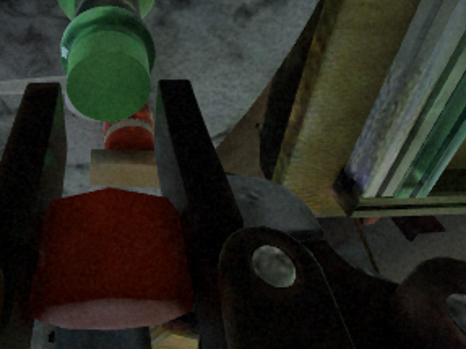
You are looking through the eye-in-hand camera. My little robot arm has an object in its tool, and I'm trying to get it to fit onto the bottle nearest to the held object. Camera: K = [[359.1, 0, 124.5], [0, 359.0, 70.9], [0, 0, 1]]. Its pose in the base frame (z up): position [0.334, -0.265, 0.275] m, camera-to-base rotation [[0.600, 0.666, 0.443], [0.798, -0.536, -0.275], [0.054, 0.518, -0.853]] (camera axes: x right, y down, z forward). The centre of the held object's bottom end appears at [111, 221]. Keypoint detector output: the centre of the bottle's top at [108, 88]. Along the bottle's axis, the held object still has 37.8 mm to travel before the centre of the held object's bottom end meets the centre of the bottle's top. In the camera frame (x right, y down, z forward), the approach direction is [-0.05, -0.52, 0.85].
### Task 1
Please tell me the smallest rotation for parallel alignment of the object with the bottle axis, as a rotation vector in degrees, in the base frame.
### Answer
[-10, -12, 0]

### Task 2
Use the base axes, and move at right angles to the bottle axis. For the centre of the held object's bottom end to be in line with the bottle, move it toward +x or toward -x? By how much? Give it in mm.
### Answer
1 mm -x

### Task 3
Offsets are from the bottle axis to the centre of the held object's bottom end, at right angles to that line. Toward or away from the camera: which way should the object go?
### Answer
Toward the camera

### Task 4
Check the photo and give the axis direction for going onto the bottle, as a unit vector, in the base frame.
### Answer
[0.00, 0.00, -1.00]

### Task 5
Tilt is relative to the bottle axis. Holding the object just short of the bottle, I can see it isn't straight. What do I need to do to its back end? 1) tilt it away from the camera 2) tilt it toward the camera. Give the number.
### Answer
2

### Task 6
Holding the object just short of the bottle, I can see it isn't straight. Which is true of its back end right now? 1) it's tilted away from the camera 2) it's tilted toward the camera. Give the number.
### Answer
1

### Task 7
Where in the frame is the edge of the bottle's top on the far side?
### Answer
[109, 122]

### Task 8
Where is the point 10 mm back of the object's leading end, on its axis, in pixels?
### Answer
[112, 288]

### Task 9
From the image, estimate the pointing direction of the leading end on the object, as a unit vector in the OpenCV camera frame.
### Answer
[-0.04, -0.72, 0.69]

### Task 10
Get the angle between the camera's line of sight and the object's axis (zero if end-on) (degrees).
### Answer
69

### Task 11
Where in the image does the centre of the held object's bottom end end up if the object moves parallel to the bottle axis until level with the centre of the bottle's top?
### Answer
[108, 93]

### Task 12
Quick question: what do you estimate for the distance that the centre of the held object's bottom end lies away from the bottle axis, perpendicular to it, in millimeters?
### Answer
2

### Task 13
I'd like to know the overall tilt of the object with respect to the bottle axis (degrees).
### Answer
15
